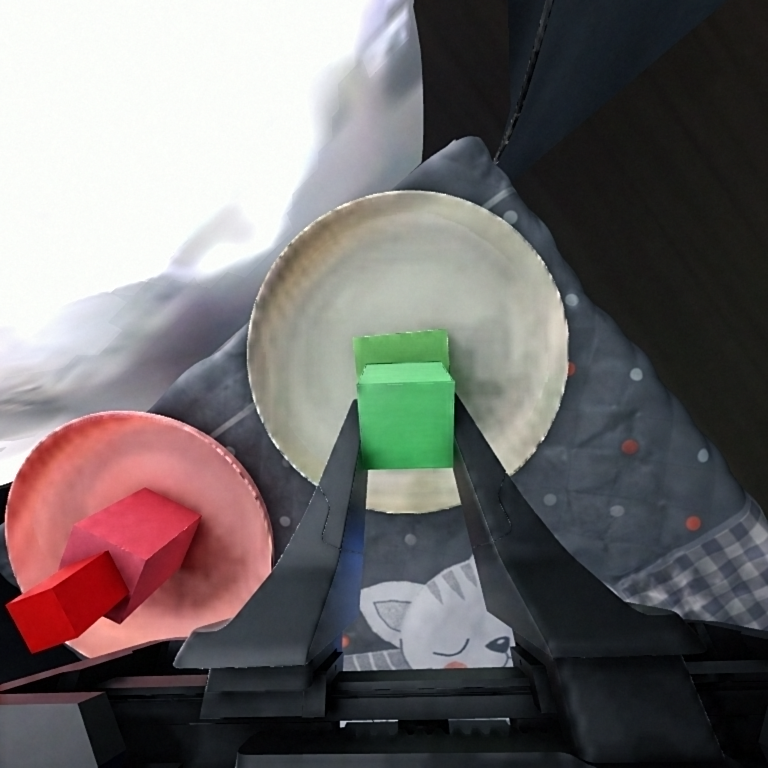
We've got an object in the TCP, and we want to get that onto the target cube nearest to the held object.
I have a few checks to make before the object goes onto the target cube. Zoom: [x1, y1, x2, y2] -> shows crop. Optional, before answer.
[330, 280, 530, 480]
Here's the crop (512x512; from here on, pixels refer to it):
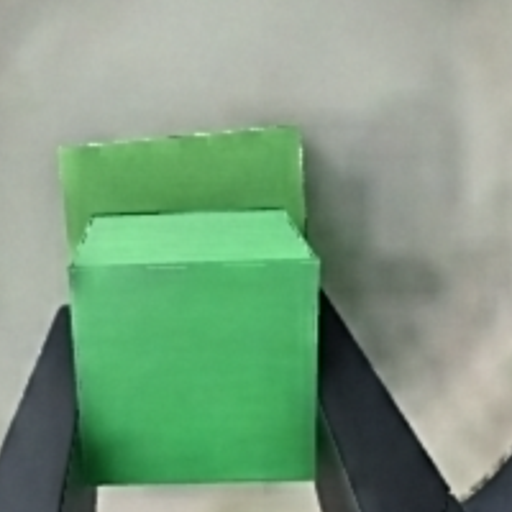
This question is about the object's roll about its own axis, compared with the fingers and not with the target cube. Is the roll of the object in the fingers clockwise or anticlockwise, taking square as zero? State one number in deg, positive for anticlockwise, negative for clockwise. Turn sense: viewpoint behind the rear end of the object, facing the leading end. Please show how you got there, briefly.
Across its leading end, its midline runs from [96, 303] to [283, 297]
Square in the fingers, that would run from [97, 308] to [283, 292]
So it's rolled about 3° clockwise
Answer: -3
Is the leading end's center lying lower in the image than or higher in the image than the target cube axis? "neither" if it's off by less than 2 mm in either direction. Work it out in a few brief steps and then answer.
Leading end at [189, 300], target cube at [187, 256]
Gap along the axis ≈ 31.9 mm
Pushed straight on, it lands at [189, 276]
Its miss has a component of 20.6 px toward the bottom of the picture
Scale that way ≈ 4.8 px/mm
Offset = 20.6 / 4.8 = 4.3 mm
Answer: Lower
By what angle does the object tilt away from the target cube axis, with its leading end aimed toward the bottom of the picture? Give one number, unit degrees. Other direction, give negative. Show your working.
Leading end at [189, 300]
30 mm back along its center line: [196, 374]
If it were straight, that would be at [190, 336]
The difference has a component of 38.6 px toward the bottom of the picture
At about 7.67 px/mm, that's 38.6 / 7.67 = 5.0 mm
Its rear end leans asin(5.0 / 30) = 10° that way, so its leading end points toward the top of the picture
Answer: -10
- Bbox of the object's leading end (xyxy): [91, 205, 284, 388]
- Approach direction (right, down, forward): [0.06, -0.11, 0.99]
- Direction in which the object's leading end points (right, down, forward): [0.03, -0.27, 0.96]
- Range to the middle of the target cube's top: 15.9 cm
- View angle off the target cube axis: 6°
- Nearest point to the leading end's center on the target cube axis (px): [187, 274]
